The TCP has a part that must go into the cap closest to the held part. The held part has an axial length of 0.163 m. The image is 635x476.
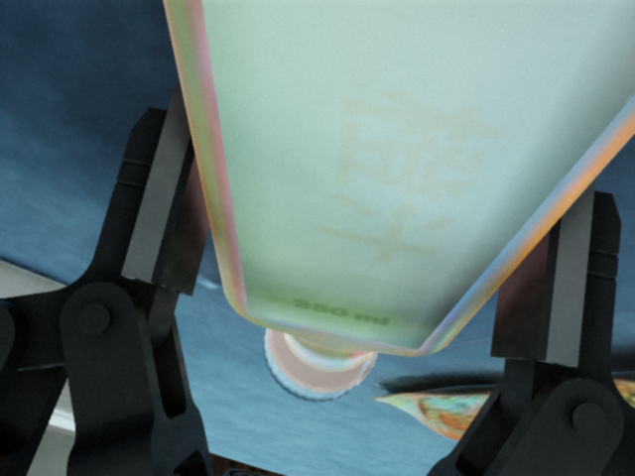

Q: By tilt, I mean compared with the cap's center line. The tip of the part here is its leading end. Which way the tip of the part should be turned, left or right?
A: It should be turned to the left.
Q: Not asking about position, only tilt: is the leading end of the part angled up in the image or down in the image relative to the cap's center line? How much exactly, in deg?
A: 0.9° down
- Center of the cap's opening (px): (324, 334)
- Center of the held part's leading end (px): (332, 322)
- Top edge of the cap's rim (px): (323, 286)
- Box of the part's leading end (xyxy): [281, 277, 381, 372]
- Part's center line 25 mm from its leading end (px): (340, 291)
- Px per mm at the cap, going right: 2.8
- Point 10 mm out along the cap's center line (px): (330, 325)
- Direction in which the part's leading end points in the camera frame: [-0.07, 0.50, 0.86]
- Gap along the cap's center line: 13 mm
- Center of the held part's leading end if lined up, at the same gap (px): (332, 322)
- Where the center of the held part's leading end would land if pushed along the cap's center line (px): (324, 335)
